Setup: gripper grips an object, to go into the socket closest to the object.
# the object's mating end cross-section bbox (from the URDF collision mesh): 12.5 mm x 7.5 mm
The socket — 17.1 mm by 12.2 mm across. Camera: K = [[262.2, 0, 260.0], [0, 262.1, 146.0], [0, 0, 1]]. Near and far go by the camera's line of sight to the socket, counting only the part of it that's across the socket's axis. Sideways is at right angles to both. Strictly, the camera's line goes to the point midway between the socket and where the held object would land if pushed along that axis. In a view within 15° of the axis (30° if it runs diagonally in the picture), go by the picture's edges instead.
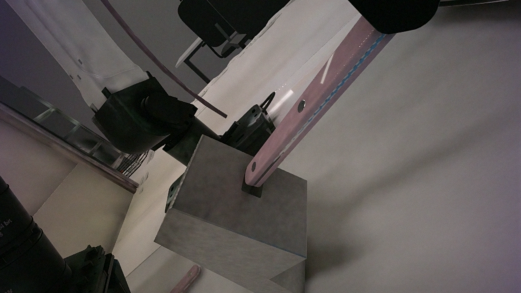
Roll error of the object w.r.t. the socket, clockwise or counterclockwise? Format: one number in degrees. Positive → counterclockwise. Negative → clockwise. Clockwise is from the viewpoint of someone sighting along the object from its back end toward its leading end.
12

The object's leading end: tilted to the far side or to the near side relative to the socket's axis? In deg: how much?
1° to the far side

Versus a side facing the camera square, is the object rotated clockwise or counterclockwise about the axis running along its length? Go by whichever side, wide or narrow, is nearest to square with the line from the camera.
Counterclockwise

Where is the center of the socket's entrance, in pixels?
[253, 181]

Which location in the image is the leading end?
[250, 179]

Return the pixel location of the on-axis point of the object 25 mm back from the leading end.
[271, 154]

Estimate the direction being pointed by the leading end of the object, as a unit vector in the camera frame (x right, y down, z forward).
[-0.44, 0.59, 0.68]

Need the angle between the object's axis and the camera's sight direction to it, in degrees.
40

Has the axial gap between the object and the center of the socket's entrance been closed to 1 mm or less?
Yes

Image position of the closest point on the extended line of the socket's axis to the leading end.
[253, 181]

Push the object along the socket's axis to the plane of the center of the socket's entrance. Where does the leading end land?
[250, 179]

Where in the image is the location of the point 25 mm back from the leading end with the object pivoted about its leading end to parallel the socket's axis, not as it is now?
[271, 153]
